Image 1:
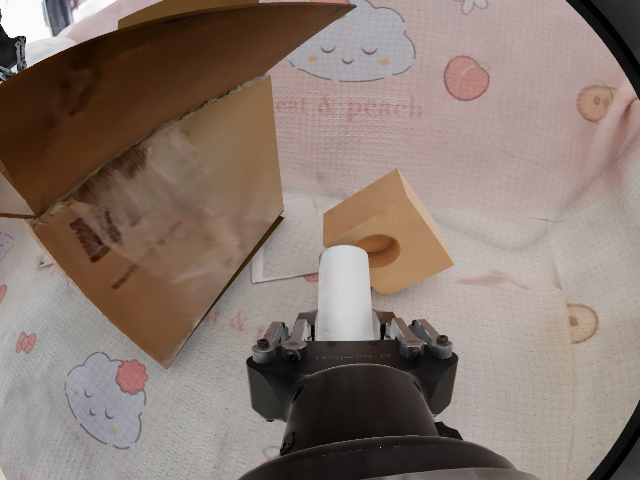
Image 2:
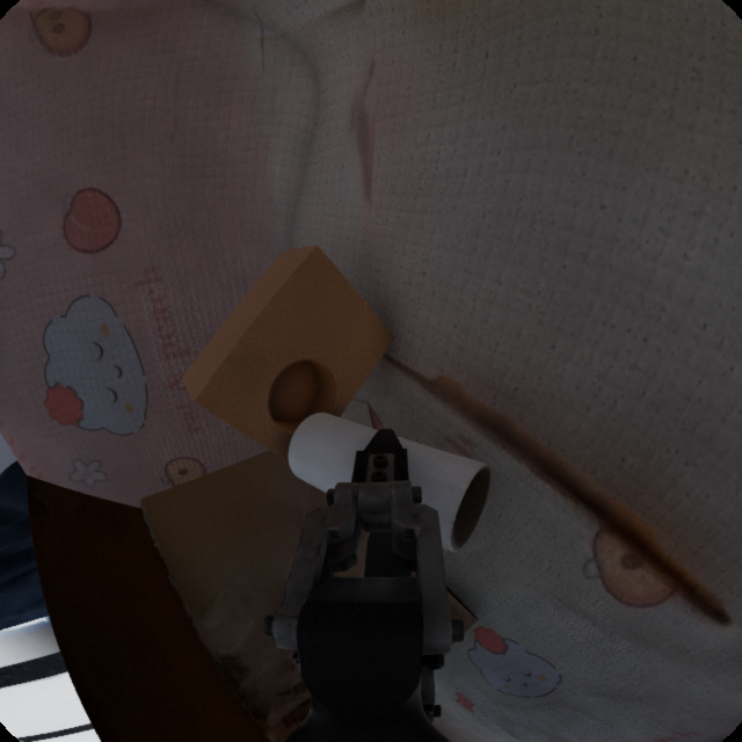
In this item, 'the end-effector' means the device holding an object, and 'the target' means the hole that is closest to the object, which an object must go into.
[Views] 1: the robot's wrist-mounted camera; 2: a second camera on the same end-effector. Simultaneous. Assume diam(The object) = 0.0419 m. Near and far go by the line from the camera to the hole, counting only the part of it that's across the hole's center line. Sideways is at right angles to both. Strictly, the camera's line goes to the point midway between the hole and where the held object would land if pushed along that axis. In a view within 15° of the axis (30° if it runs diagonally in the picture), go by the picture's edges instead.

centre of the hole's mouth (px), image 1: (376, 252)
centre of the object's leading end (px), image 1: (343, 258)
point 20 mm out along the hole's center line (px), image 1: (378, 270)
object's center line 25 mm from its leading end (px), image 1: (344, 284)
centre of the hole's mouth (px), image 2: (304, 397)
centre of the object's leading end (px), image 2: (315, 446)
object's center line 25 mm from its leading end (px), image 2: (347, 460)
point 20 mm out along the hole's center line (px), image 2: (322, 408)
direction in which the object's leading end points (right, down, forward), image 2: [-0.78, -0.16, 0.61]
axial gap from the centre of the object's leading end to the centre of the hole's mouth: 7.6 mm
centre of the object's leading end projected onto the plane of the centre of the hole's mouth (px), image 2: (309, 442)
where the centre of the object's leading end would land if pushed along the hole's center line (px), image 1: (343, 251)
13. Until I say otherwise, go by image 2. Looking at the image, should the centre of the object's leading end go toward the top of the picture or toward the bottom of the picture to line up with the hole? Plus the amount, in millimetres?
20.0 mm up
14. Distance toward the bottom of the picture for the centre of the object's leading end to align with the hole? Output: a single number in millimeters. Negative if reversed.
-20.0
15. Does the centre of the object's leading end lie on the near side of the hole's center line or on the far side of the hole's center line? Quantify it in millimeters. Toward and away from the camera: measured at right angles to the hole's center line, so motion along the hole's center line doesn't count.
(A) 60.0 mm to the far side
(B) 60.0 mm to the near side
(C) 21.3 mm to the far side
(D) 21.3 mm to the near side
C
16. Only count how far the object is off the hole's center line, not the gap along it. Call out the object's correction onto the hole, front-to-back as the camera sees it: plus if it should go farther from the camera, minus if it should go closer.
-21.3 mm
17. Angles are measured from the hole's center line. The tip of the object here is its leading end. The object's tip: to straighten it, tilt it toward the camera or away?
Away, by 7.8°.
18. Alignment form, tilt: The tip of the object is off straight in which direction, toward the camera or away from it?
The tip is off straight by 7.8° toward the camera.
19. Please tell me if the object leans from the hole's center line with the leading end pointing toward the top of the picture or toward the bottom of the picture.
down
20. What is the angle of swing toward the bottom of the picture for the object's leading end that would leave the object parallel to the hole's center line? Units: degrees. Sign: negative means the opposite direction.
-9.0
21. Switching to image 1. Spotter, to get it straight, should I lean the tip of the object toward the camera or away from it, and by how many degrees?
Away from the camera, 11.8°
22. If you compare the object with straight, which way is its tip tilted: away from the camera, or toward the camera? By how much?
Toward the camera, 11.8 degrees
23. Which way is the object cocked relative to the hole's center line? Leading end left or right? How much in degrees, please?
1.8 degrees right
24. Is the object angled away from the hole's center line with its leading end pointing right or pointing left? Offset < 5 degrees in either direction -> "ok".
ok
